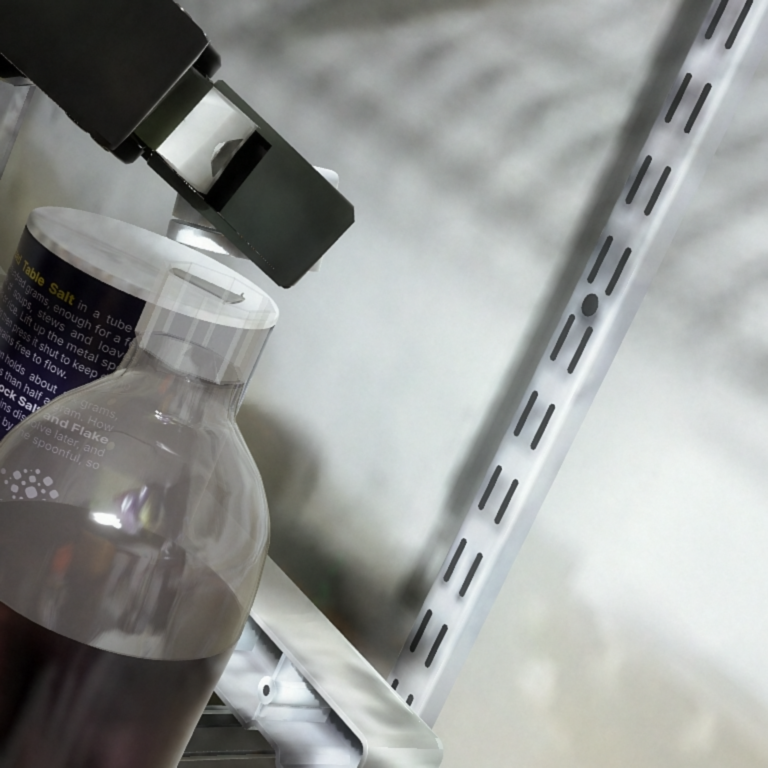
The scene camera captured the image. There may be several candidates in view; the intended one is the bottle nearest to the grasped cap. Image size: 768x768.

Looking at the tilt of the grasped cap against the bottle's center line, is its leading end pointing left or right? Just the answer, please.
right
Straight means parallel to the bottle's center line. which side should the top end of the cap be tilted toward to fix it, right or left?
right
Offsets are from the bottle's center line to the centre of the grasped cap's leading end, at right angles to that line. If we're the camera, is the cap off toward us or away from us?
toward us
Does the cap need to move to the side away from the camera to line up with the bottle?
Yes
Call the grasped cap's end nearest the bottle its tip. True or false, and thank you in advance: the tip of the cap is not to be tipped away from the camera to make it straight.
False
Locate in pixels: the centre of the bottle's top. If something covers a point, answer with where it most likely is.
(220, 286)
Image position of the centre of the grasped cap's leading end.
(242, 254)
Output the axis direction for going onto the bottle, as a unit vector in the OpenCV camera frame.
[-0.40, 0.88, 0.26]
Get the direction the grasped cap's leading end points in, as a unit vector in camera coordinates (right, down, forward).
[-0.22, 0.97, 0.11]
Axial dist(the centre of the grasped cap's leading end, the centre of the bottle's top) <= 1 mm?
no
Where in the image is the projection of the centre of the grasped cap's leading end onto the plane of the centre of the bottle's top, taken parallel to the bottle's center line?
(220, 308)
